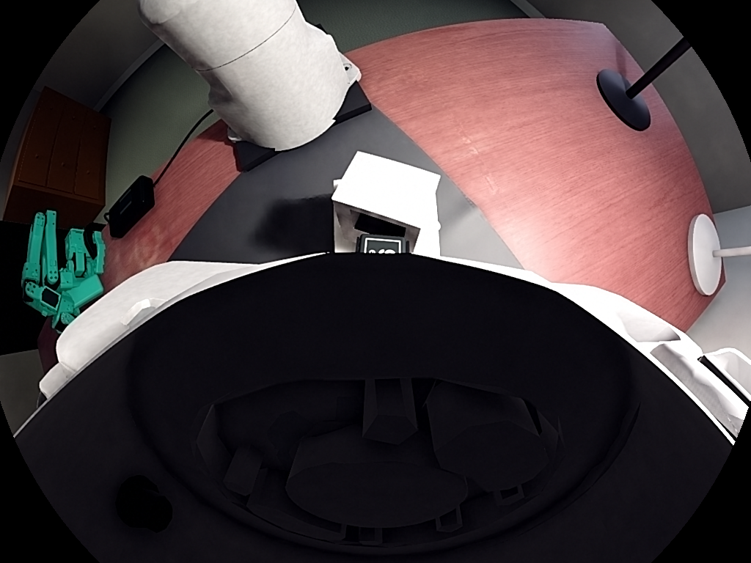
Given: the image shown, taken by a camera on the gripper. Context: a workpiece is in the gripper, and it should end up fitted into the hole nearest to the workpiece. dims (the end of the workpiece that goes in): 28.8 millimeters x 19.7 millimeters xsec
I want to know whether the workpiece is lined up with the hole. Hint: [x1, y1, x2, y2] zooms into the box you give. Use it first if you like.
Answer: [310, 170, 470, 330]
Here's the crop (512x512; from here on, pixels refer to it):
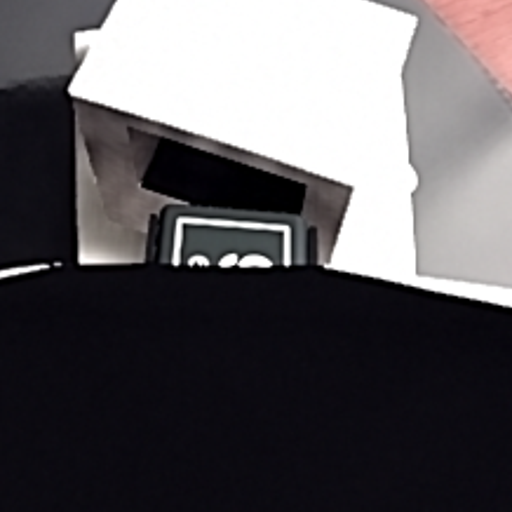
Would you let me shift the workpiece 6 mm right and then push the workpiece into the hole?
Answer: Not yet. That move goes the wrong way. Swing the workpiece's back end 15 deg left and 18 deg away from the camera, pivoting on its leading end. Move the workpiece 6 mm left. Then guide it straight in.
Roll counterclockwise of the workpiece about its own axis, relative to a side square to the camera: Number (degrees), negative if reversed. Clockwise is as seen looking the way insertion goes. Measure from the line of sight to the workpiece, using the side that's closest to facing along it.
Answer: -2
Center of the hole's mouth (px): (215,185)
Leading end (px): (230,235)
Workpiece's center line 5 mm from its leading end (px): (229,257)
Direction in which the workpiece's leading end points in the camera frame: [0.05, -0.87, 0.50]
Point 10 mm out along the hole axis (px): (196,231)
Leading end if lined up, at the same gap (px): (200,220)
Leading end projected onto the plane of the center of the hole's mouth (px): (245,199)
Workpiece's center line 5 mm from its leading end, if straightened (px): (221,258)
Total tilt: 23 deg
